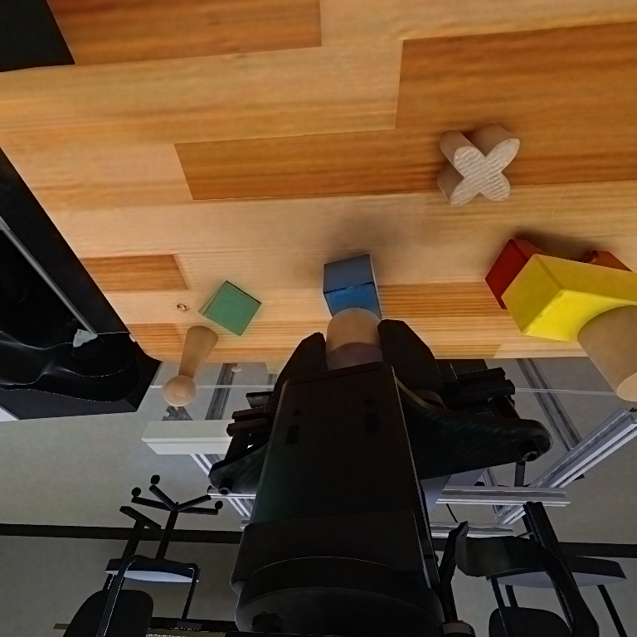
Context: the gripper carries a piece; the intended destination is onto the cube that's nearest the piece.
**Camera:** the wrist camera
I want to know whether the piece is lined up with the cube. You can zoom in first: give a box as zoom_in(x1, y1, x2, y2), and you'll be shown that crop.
zoom_in(250, 210, 450, 410)
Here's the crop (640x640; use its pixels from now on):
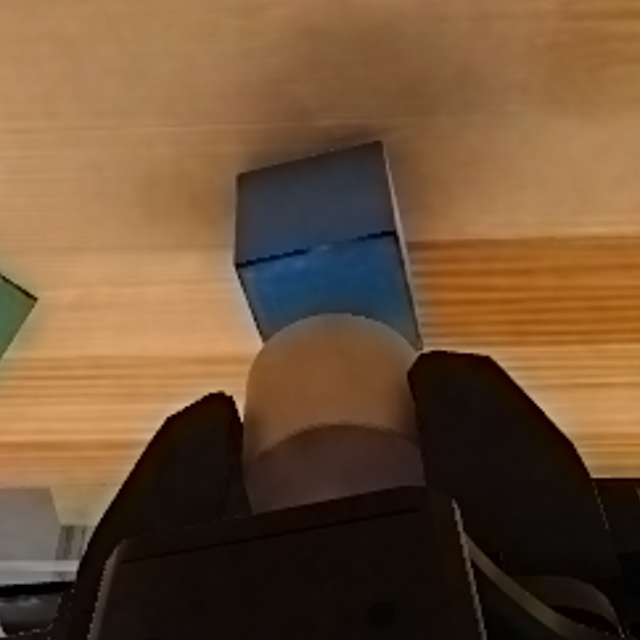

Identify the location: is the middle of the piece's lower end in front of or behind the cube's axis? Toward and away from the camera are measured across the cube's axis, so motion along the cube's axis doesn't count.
In front

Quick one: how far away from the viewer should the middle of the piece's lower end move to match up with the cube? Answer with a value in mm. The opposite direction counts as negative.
3.6

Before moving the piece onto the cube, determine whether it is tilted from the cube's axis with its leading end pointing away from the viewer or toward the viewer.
Away

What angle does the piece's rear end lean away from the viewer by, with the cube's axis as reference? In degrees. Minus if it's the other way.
-14.4

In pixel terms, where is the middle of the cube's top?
[331, 311]

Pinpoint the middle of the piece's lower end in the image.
[335, 391]

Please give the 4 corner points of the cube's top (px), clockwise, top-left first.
[230, 264], [397, 228], [426, 354], [275, 382]

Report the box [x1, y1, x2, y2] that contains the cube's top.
[230, 228, 426, 382]

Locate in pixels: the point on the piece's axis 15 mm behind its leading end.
[339, 445]

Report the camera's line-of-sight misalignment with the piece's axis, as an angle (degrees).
32.2

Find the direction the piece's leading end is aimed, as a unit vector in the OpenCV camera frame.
[0.07, -0.49, 0.87]

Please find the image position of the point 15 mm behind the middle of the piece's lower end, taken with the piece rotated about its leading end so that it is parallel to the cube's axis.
[340, 464]

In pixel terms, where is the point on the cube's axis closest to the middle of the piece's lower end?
[337, 406]

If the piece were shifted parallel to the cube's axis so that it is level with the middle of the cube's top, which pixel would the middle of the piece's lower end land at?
[329, 296]
